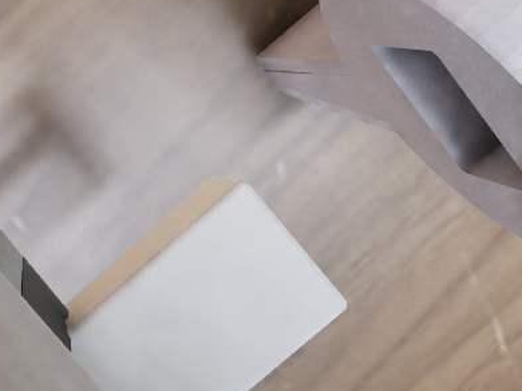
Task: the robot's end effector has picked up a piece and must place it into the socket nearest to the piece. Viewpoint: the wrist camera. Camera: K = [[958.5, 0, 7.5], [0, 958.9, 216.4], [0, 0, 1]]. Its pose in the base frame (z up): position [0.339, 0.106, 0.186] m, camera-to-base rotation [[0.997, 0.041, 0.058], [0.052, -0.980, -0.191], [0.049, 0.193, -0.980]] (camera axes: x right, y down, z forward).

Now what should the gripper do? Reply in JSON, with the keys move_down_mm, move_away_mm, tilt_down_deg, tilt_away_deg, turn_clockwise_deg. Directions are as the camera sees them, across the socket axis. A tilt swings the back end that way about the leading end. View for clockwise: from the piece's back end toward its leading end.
{"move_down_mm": 2.3, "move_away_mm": -2.3, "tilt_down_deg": -1, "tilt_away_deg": 4, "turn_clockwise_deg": 7}
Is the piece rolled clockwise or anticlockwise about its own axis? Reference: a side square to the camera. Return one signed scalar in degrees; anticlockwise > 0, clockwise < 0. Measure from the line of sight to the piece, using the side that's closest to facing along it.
-17
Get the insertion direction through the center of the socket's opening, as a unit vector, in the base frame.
[0.72, 0.69, 0.00]
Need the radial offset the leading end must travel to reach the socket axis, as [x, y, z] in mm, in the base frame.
[0.8, -0.9, 3.0]
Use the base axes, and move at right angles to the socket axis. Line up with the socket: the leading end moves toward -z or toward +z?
+z
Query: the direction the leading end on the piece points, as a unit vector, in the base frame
[0.72, 0.69, -0.07]
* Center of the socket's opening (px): (450, 117)
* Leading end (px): (278, 235)
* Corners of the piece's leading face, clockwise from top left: (211, 172), (244, 177), (353, 305), (308, 285)
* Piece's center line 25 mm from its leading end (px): (133, 362)
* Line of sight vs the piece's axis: 80°
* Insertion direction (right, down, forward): [0.76, -0.65, -0.09]
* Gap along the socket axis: 25.2 mm
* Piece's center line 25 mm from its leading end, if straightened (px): (131, 358)
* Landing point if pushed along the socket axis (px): (432, 107)
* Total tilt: 4°
